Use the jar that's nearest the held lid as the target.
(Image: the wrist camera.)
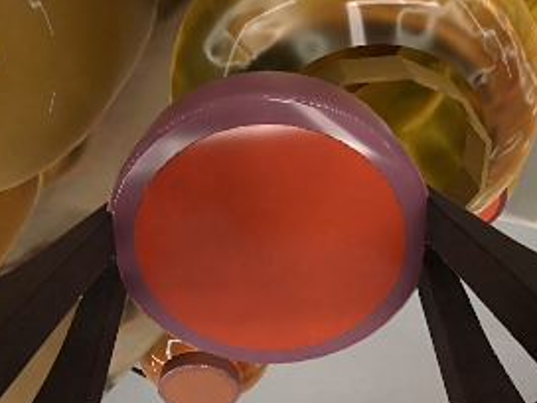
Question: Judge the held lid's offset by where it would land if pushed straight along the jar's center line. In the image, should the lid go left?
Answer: No

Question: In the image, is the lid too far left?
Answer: Yes

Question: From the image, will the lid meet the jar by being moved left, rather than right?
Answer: No

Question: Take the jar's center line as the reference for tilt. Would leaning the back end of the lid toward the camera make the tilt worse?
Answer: Yes

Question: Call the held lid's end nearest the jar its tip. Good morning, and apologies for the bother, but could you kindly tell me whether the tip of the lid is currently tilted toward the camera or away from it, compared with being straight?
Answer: Away
